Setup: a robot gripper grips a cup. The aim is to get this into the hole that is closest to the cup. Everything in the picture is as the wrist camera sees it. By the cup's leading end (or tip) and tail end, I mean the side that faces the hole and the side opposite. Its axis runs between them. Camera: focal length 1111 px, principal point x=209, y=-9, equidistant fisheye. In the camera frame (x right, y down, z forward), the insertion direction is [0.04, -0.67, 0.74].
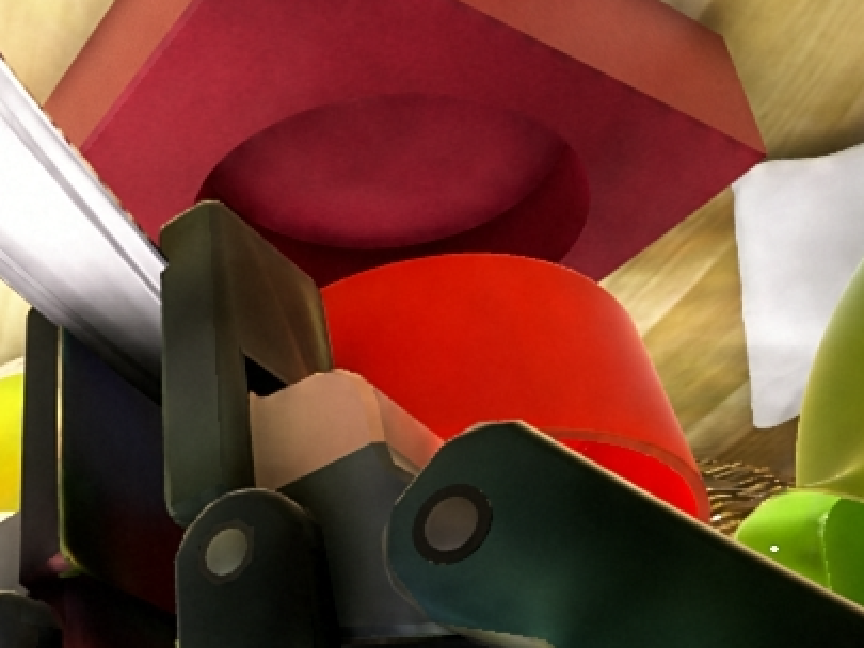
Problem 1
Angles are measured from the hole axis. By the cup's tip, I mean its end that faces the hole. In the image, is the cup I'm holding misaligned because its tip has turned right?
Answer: No

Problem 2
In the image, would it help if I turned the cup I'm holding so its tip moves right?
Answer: Yes

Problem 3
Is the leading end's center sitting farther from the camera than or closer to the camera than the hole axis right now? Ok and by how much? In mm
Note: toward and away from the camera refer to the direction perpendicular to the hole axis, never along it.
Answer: closer, 0.9 mm

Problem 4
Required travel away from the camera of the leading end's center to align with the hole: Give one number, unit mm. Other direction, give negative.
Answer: 0.9

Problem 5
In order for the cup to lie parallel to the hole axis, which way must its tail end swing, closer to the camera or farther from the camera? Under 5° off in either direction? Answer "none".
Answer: farther

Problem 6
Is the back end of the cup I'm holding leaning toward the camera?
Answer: Yes.

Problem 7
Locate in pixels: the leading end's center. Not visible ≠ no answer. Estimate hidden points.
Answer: x=429, y=401

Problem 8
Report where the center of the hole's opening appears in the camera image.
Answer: x=392, y=228

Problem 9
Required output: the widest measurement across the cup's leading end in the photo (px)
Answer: 432 px

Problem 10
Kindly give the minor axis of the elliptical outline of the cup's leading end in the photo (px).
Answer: 258 px

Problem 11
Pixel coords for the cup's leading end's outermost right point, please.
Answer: x=637, y=363

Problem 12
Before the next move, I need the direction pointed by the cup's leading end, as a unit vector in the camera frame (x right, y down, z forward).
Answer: [0.00, -0.51, 0.86]

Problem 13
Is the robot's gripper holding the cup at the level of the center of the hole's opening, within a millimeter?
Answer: no

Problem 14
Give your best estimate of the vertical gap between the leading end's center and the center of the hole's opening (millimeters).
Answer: 36.3 mm

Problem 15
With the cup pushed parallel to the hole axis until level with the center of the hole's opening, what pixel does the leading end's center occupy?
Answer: x=413, y=223

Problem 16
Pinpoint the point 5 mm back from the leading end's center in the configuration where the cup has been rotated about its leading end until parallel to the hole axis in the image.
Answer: x=432, y=429
